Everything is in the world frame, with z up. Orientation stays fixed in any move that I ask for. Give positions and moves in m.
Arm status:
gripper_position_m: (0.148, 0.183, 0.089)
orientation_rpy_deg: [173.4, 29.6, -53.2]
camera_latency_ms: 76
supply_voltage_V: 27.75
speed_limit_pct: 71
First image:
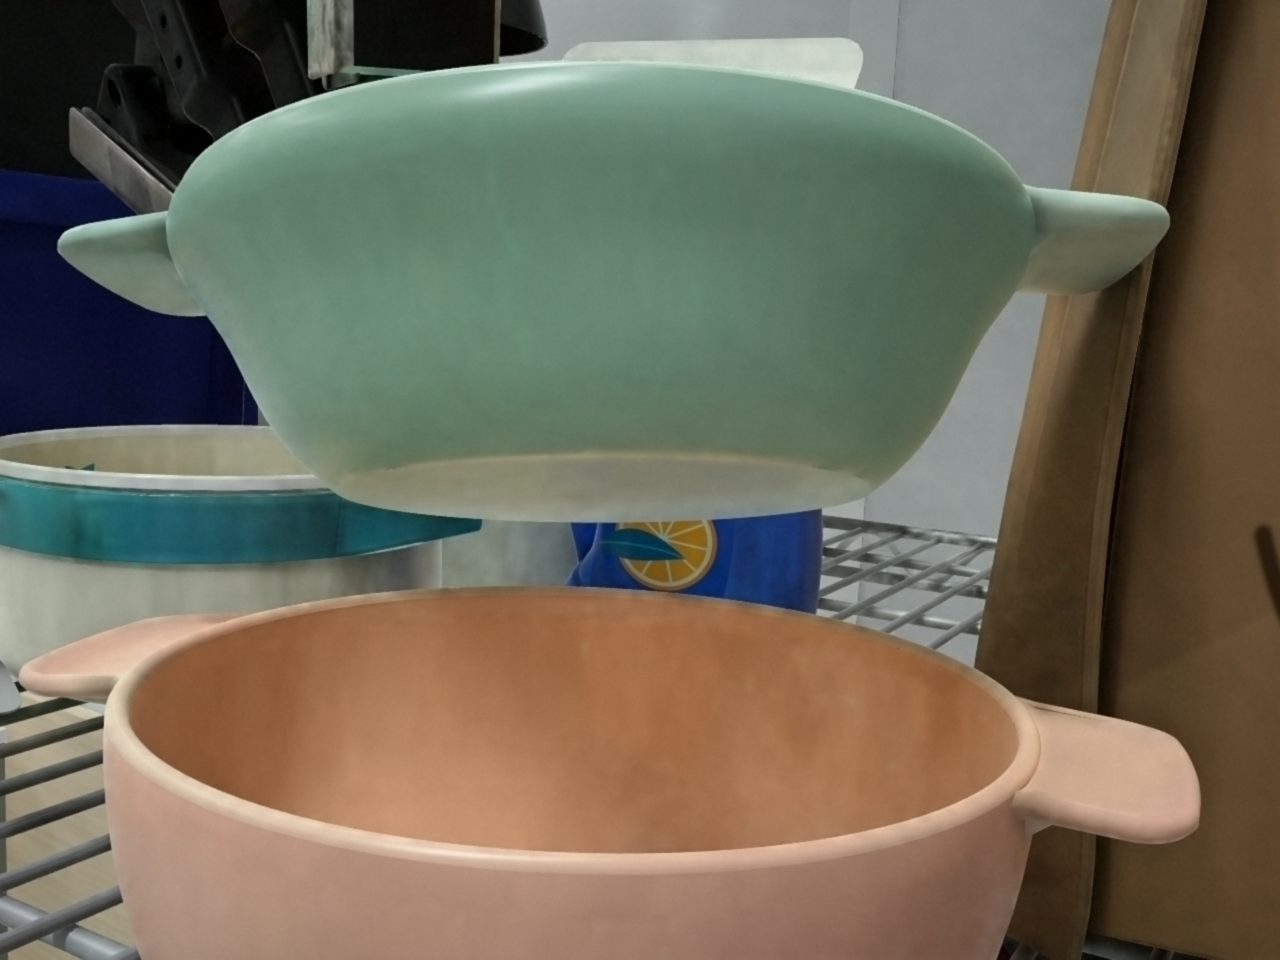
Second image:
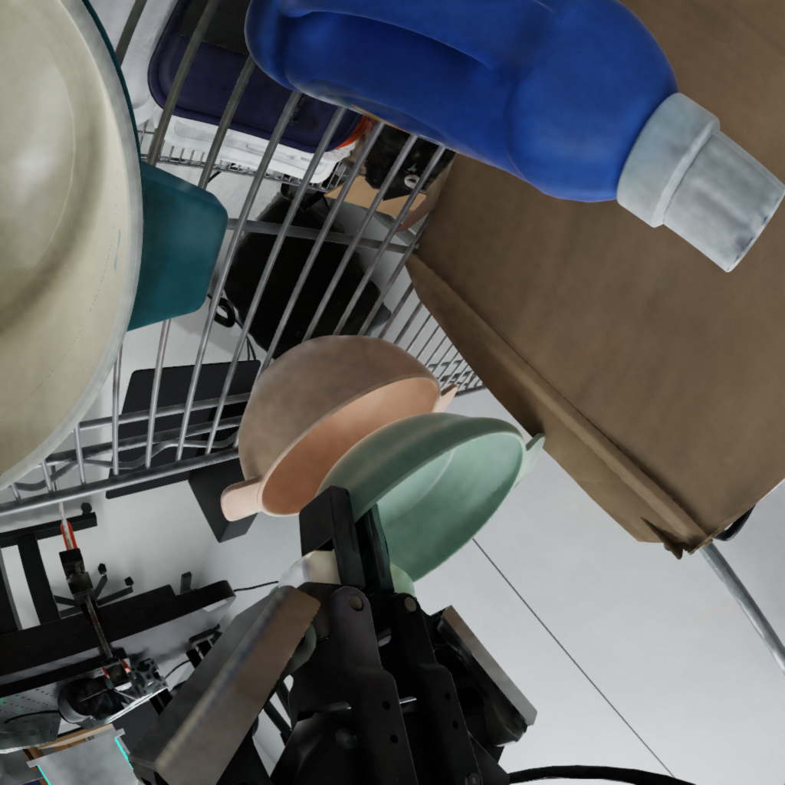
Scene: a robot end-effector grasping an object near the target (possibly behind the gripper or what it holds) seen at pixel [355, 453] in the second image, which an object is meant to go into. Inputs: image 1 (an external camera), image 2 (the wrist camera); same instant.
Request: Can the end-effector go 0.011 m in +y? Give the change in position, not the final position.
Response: (0.000, 0.011, 0.000)
